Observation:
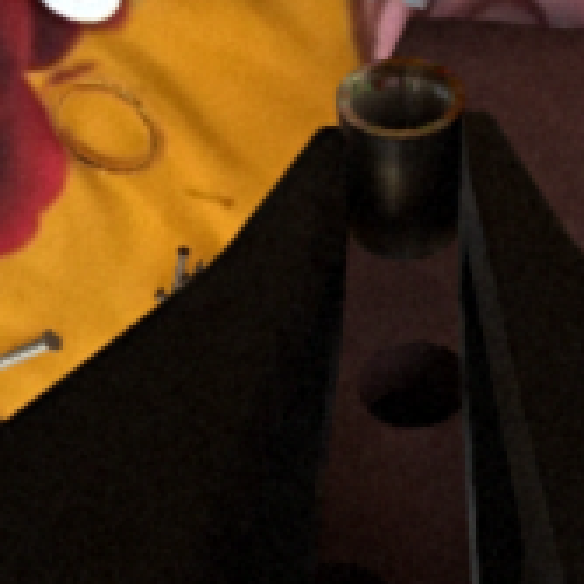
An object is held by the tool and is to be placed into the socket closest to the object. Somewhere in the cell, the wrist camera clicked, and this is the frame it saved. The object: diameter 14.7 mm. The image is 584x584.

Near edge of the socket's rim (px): [416, 427]
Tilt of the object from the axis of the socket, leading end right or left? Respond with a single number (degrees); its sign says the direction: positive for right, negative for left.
-1.1
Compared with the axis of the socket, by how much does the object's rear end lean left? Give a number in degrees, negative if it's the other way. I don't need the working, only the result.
-1.1
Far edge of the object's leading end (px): [402, 178]
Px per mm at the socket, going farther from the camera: 5.5
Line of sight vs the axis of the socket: 36.4 deg
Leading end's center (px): [404, 217]
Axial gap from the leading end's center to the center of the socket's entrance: 29 mm
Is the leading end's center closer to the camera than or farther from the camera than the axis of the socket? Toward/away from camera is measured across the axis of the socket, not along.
Farther
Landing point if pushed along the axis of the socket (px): [413, 356]
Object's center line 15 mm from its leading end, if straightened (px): [399, 126]
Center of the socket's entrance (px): [413, 382]
